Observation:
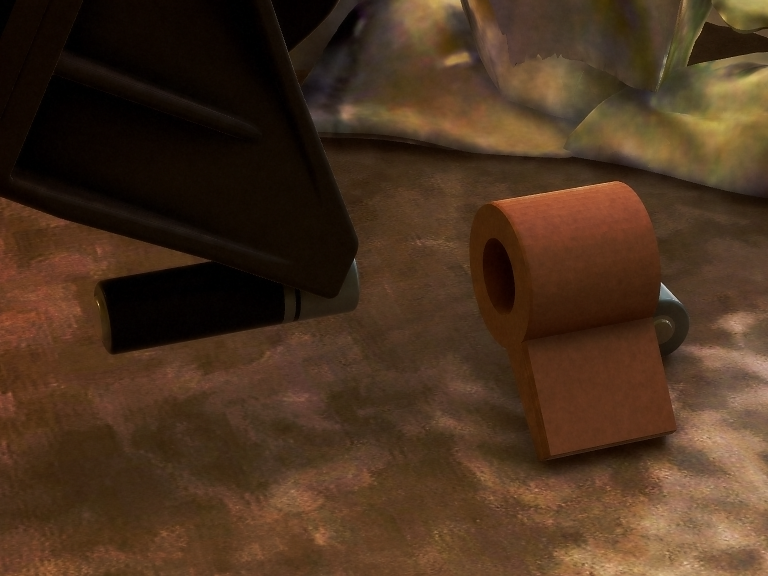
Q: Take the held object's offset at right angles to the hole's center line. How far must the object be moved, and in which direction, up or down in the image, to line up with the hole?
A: 5.4 mm down
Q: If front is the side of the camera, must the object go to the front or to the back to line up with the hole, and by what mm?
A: To the front, 1.3 mm.
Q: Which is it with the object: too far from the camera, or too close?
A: Too far from the camera, 1.3 mm.
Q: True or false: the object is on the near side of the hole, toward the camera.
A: False
